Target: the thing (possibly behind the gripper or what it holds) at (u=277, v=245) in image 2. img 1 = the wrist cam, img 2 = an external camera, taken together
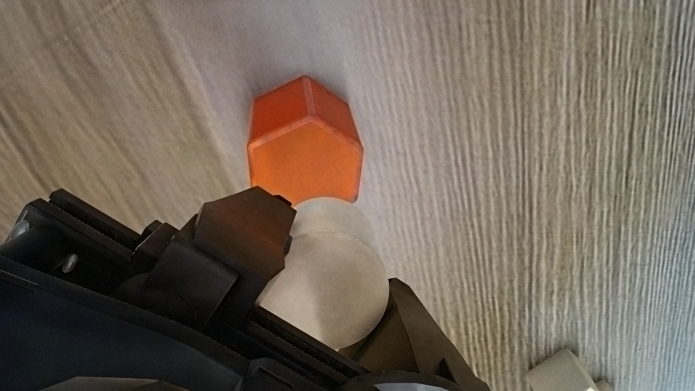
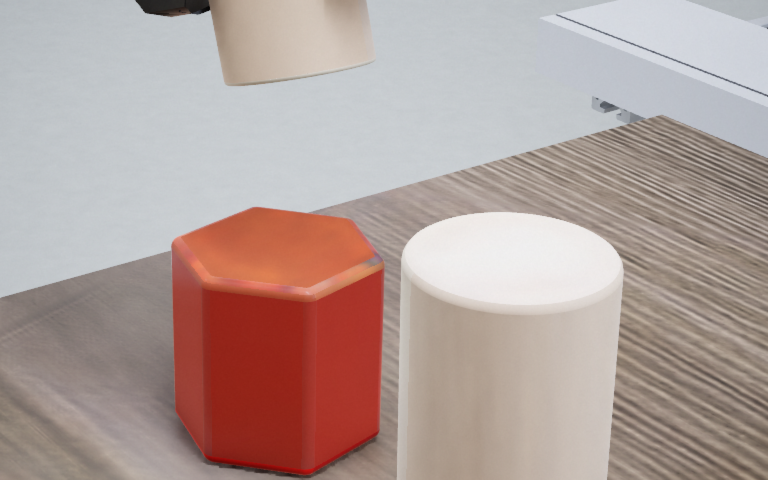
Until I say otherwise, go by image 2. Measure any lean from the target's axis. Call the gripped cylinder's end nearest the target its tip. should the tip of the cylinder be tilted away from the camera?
yes
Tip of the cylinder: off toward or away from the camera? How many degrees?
Toward, 15°
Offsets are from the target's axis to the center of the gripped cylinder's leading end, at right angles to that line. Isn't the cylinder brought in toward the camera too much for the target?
Yes
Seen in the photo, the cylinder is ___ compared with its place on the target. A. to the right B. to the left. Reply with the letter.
A
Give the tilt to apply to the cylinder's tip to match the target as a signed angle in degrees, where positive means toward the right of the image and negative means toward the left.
-10°
